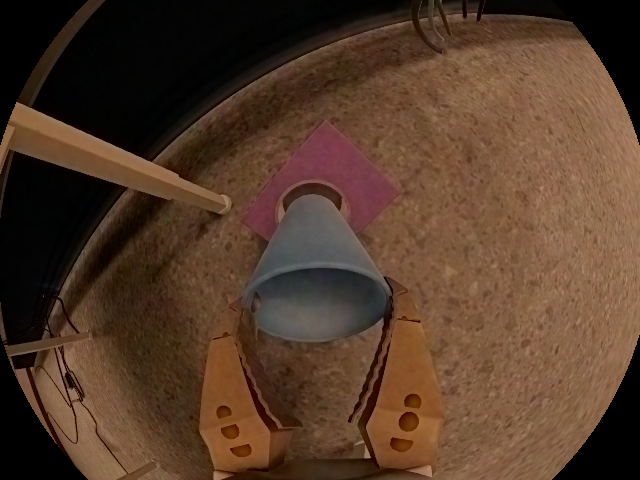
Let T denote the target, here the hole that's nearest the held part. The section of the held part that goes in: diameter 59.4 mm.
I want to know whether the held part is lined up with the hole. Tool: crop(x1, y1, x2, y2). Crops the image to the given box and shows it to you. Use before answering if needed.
crop(170, 150, 410, 390)
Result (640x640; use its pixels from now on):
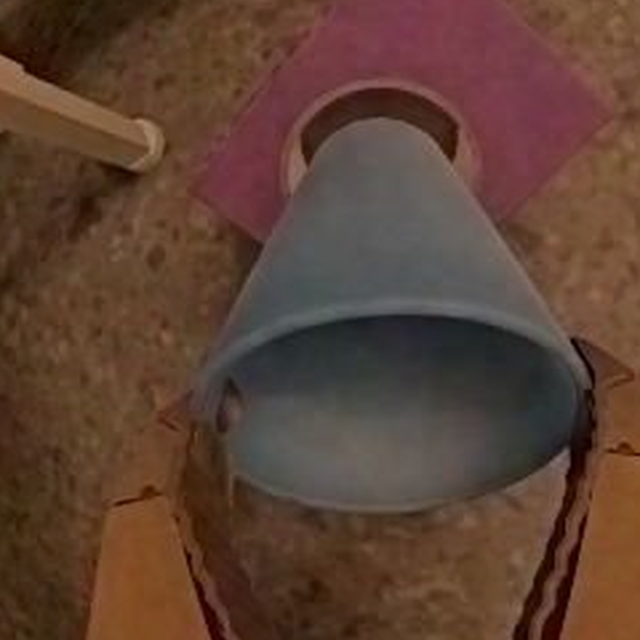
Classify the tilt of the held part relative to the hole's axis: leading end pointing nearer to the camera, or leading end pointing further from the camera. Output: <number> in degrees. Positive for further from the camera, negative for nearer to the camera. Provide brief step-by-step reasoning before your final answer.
Leading end at (378, 173)
50 mm back along its center line: (383, 289)
If it were straight, that would be at (382, 252)
The difference has a component of 39.6 px further from the camera
At about 3.45 px/mm, that's 39.6 / 3.45 = 11.5 mm
Its rear end leans asin(11.5 / 50) = 13° that way, so its leading end points nearer to the camera
=> -13
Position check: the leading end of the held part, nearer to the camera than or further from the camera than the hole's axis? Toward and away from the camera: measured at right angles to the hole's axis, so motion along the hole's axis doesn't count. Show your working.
Leading end at (378, 173), hole at (381, 177)
Gap along the axis ≈ 6.9 mm
Pushed straight in, it lands at (378, 164)
Its miss has a component of 13.0 px nearer to the camera
Scale that way ≈ 2.84 px/mm
Offset = 13.0 / 2.84 = 4.6 mm
=> Nearer
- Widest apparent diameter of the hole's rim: 185 px
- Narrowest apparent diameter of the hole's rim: 169 px
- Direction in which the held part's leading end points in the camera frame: [-0.05, -0.67, 0.74]
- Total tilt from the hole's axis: 13°
